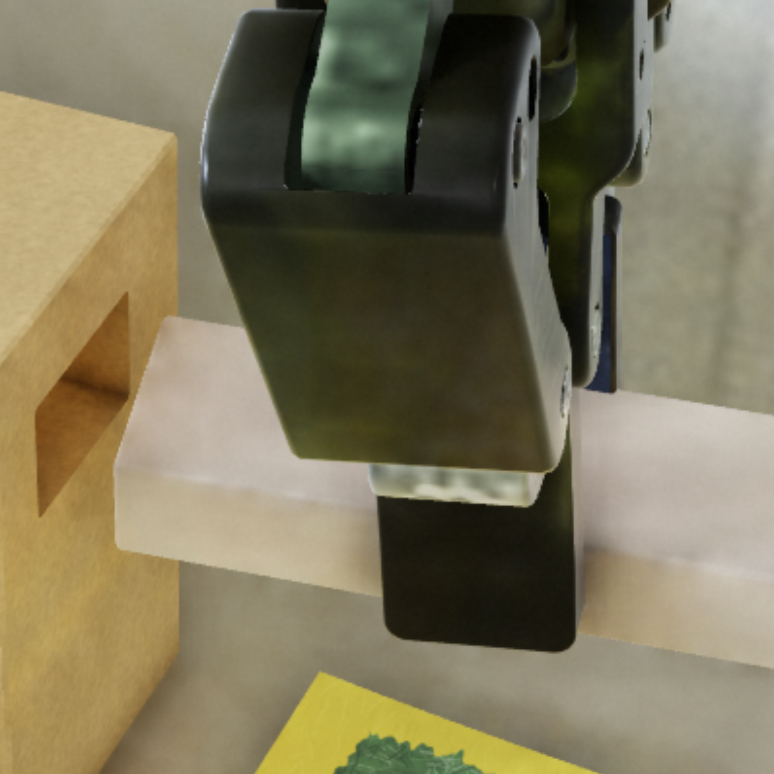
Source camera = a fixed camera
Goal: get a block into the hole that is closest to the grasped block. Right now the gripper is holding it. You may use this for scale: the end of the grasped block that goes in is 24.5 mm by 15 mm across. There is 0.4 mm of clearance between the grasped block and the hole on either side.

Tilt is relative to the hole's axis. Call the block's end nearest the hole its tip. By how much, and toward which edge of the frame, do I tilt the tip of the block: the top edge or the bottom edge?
5° toward the top edge

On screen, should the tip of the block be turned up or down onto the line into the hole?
up

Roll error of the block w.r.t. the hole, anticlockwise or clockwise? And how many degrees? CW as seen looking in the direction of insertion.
anticlockwise, 9°

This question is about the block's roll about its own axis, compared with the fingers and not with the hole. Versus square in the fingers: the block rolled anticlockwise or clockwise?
anticlockwise

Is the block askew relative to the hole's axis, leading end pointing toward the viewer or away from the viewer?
toward

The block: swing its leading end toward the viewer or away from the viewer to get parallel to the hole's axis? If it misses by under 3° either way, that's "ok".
away

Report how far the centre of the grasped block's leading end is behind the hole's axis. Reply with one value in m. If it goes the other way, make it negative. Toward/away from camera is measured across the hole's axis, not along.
0.001
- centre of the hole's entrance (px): (83, 403)
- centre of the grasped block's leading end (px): (138, 430)
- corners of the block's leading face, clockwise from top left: (163, 311), (164, 398), (113, 551), (111, 464)
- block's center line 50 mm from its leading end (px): (569, 505)
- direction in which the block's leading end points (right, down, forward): [-0.97, -0.18, 0.17]
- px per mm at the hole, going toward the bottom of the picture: 8.7
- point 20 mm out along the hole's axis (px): (243, 446)
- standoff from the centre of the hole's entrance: 0.007 m
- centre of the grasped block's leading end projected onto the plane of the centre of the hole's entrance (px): (84, 416)
